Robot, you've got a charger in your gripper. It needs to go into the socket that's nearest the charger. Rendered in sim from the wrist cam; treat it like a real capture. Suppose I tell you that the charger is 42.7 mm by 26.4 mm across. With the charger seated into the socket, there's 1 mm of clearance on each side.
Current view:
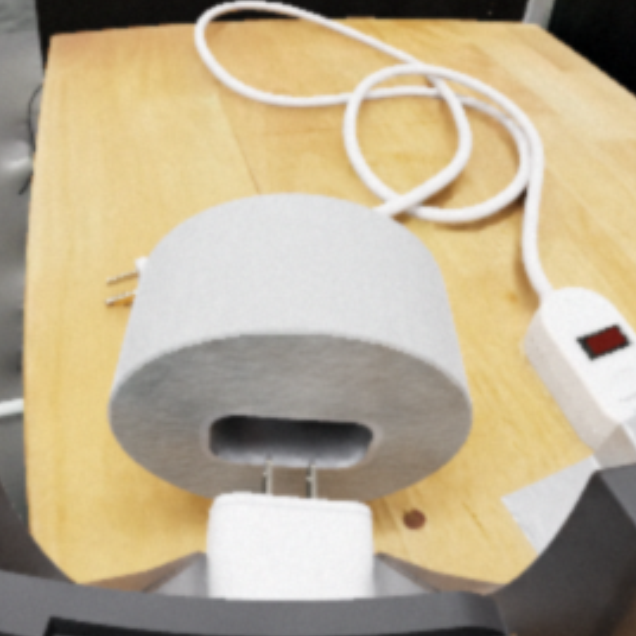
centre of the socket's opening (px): [289, 444]
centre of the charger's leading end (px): [289, 463]
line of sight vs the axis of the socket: 62 degrees
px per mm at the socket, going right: 3.6
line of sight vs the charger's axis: 65 degrees
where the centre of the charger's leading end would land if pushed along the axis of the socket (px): [289, 456]
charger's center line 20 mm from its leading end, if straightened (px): [288, 526]
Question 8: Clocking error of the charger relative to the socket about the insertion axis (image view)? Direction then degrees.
CW 8 deg
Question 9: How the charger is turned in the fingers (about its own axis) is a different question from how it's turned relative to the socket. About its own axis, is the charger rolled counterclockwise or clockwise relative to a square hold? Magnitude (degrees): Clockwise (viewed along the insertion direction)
clockwise, 13 degrees
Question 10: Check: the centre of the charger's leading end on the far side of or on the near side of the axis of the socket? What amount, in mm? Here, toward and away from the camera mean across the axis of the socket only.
far side, 8 mm
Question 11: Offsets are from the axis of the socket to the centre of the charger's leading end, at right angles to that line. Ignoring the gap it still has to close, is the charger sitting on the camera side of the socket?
No
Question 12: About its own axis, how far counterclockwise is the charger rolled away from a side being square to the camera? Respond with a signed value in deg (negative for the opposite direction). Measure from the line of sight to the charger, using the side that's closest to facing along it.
-14
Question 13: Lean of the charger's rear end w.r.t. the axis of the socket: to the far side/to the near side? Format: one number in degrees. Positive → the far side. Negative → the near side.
1
